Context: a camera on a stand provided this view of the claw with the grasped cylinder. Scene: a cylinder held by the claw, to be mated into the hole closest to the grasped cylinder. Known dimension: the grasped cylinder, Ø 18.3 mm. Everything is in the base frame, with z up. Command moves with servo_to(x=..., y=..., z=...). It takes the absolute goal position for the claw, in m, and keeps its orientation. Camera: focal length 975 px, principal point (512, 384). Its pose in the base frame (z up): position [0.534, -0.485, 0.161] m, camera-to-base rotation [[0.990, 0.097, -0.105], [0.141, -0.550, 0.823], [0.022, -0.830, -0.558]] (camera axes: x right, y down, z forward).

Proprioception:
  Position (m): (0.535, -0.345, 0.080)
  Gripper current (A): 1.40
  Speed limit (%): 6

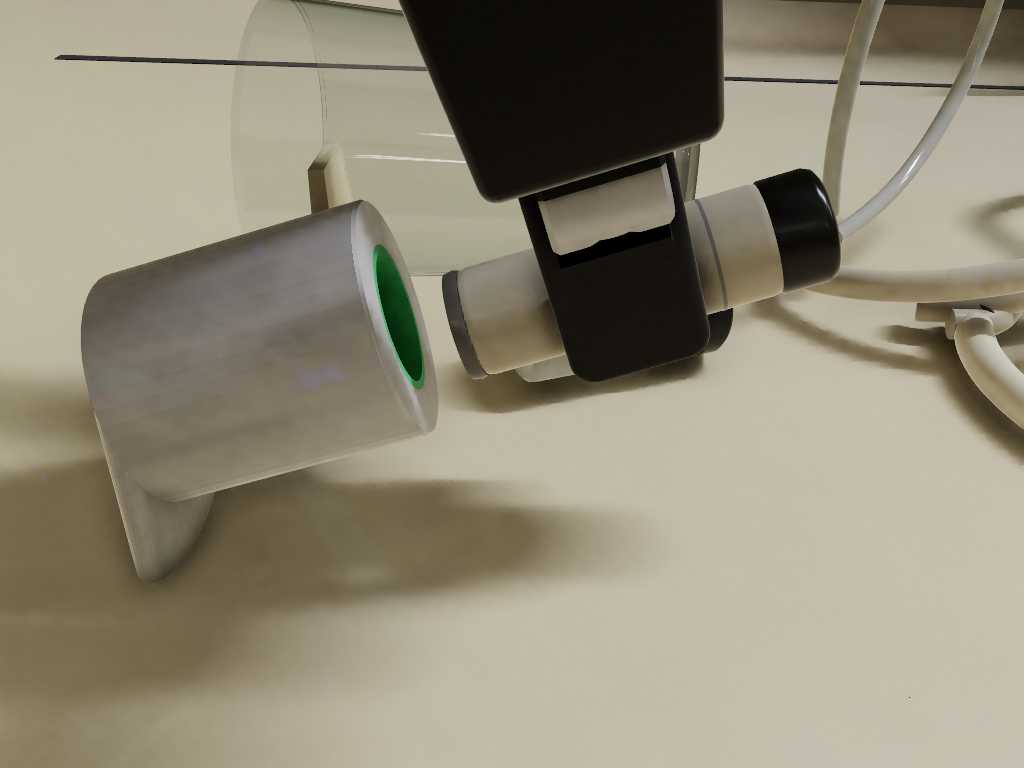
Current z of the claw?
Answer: 0.080 m
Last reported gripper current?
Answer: 1.40 A
